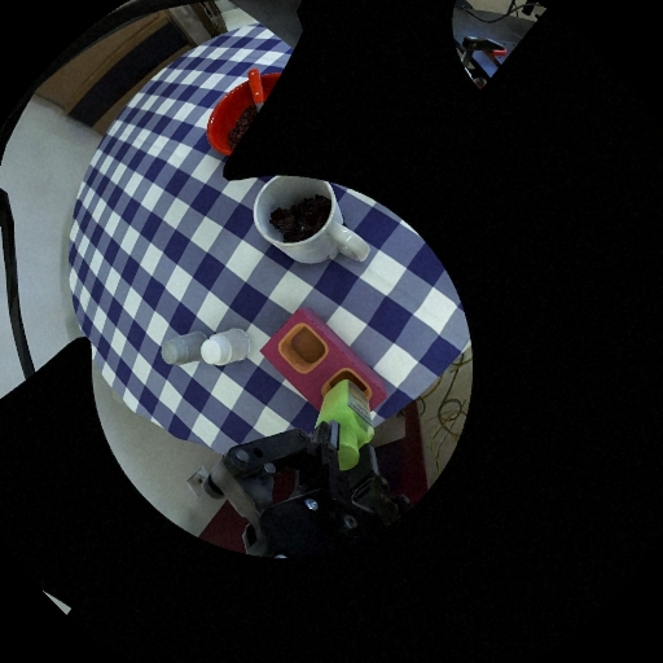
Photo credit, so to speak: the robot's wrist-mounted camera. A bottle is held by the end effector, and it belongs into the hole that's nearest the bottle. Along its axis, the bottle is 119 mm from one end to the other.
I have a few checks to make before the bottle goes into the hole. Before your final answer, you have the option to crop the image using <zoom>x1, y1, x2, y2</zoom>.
<zoom>260, 340, 420, 500</zoom>
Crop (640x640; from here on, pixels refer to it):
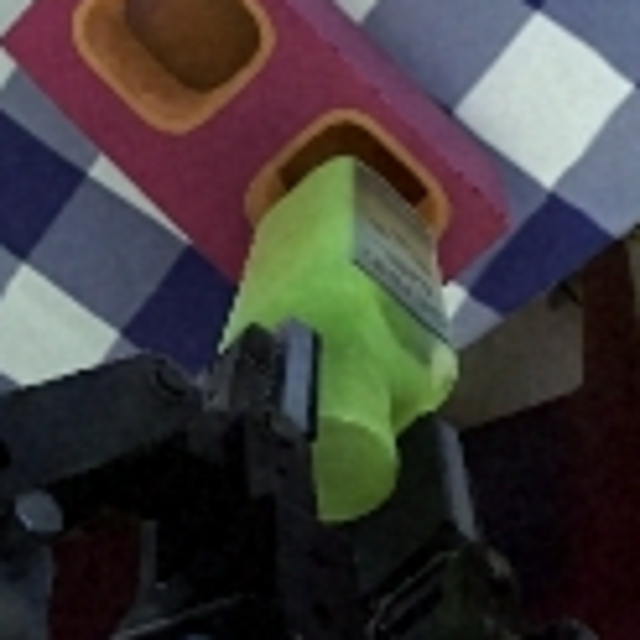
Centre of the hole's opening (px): [346, 208]
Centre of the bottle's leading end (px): [344, 238]
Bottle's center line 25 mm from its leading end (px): [342, 274]
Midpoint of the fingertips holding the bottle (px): [339, 406]
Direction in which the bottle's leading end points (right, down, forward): [0.06, -0.11, 0.99]

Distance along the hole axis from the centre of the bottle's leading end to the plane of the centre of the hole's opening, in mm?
Unclear at this size: probably 0 to 9 mm. A closer look would settle it.
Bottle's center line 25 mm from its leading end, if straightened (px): [336, 272]
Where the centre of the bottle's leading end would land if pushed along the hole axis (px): [345, 234]

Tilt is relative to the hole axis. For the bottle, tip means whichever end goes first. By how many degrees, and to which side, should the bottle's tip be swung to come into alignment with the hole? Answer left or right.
3.9 degrees, right

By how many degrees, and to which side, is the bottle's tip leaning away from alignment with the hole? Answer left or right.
3.9 degrees, left

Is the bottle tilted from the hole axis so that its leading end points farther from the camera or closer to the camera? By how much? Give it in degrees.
0.5 degrees closer

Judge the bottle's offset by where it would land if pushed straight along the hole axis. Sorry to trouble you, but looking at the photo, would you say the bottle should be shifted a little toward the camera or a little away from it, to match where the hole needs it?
toward

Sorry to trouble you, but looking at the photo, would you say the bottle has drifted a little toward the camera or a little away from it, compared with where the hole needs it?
away
